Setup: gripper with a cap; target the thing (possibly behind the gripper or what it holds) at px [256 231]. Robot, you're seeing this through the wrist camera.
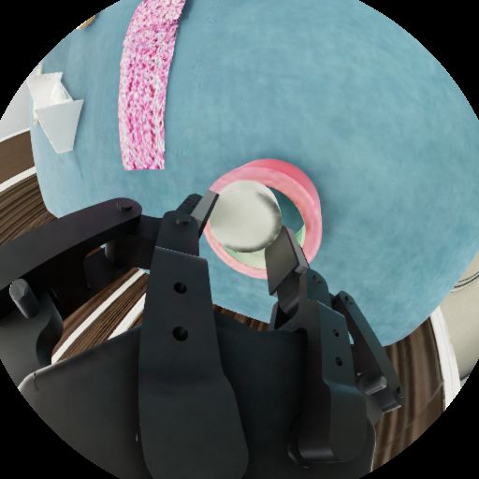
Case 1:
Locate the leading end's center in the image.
(246, 210)

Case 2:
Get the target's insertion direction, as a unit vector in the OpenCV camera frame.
[0.35, -0.51, 0.78]

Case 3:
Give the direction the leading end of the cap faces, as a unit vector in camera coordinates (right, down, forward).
[0.06, -0.56, 0.83]

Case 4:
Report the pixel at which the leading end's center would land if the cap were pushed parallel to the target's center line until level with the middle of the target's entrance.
(254, 201)

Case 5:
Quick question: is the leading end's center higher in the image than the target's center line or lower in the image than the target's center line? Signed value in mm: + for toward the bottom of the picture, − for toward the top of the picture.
-24.9

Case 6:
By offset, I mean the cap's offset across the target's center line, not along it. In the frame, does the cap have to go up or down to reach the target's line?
It has to go down in the frame.

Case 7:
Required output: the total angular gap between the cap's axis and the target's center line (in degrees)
17
